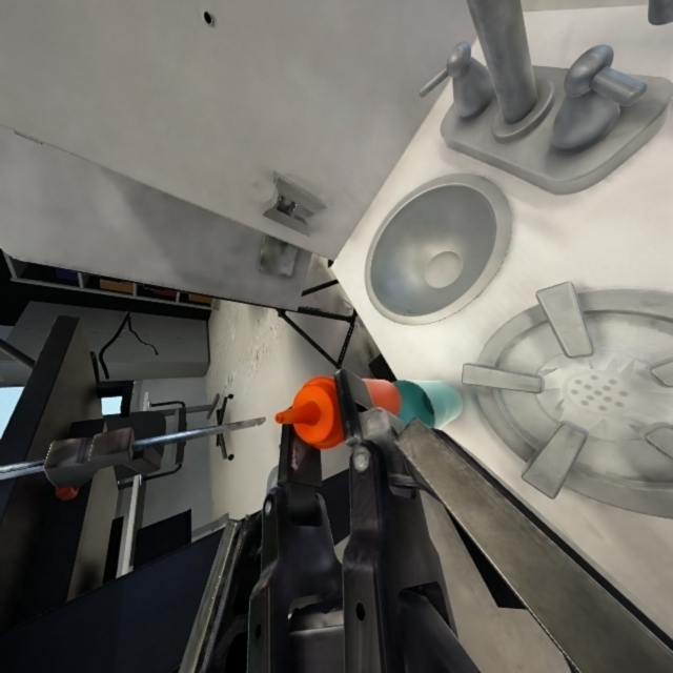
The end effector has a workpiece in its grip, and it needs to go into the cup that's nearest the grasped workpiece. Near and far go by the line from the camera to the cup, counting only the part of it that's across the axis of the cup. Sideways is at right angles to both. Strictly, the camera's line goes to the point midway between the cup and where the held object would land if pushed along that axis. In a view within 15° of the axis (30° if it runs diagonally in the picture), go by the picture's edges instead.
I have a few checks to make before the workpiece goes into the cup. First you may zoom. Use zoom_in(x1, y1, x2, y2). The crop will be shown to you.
zoom_in(250, 320, 510, 580)
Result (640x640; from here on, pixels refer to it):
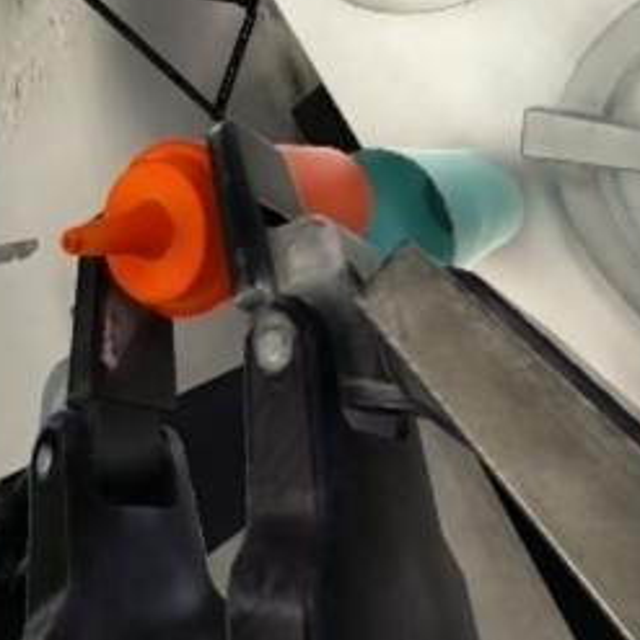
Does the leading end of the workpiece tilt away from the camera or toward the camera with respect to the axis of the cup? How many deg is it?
Away, 16.2°
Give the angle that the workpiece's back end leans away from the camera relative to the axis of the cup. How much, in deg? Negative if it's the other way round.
-16.2
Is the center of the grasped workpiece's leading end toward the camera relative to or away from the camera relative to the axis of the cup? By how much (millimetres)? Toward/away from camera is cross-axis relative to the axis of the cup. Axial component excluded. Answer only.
Away, 14.6 mm
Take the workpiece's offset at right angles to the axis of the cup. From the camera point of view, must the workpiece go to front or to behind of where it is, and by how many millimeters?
To front, 14.6 mm
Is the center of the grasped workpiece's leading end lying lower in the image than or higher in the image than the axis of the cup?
Higher
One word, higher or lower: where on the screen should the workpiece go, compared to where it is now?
lower
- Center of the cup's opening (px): [381, 221]
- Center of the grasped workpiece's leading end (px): [323, 197]
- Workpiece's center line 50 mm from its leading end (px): [252, 210]
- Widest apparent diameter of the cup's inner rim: 153 px
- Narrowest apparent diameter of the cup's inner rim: 118 px
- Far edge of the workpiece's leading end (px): [280, 209]
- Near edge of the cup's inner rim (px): [446, 208]
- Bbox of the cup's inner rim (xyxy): [324, 151, 451, 297]
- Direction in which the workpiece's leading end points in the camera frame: [0.55, 0.18, 0.81]
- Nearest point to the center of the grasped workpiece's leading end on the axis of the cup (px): [369, 225]
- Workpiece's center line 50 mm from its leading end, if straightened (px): [213, 219]
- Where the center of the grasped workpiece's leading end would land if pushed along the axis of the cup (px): [335, 195]
